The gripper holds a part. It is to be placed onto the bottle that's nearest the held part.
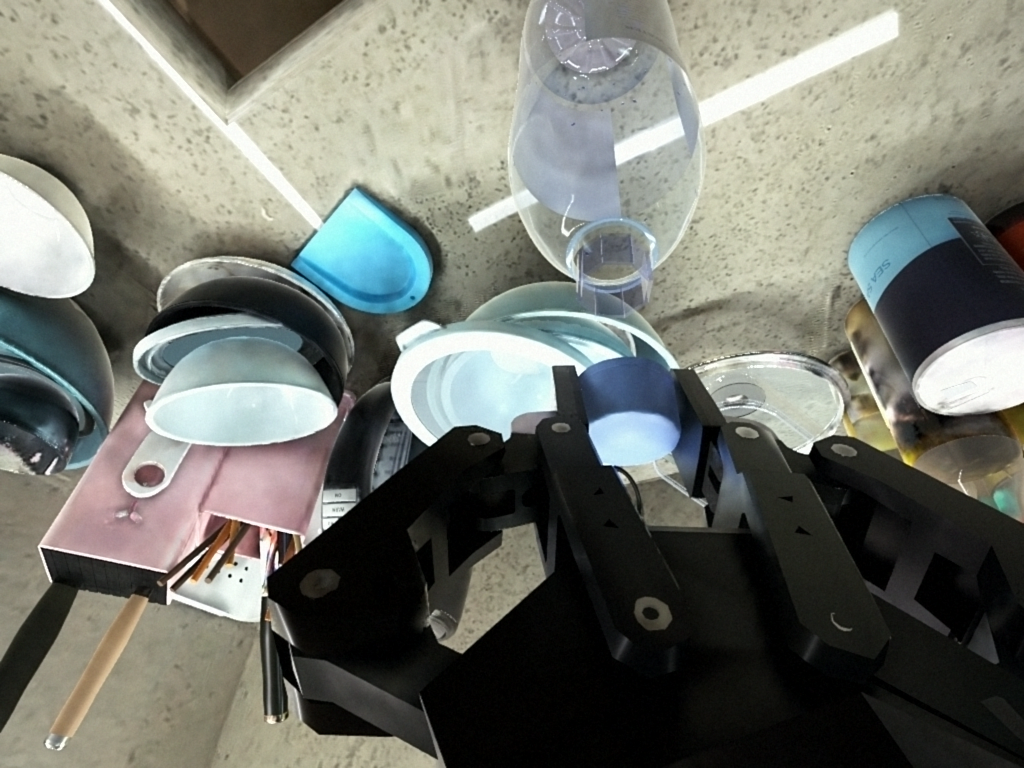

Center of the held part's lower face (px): (622, 388)
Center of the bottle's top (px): (614, 291)
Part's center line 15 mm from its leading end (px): (626, 430)
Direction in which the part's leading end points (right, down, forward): [0.04, -0.78, 0.62]
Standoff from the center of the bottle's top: 29.4 mm
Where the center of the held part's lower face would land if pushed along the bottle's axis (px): (617, 321)
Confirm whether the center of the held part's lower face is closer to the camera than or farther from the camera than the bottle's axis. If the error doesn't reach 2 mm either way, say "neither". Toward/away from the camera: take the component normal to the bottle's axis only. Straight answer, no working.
Farther
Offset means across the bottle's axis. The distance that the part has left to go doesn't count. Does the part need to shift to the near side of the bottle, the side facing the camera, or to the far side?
near
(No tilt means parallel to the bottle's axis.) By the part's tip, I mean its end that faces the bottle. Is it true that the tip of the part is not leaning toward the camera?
No
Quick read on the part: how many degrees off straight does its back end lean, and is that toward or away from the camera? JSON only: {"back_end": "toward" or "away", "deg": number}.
{"back_end": "away", "deg": 2}
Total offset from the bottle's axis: 13.5 mm
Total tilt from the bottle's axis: 2°
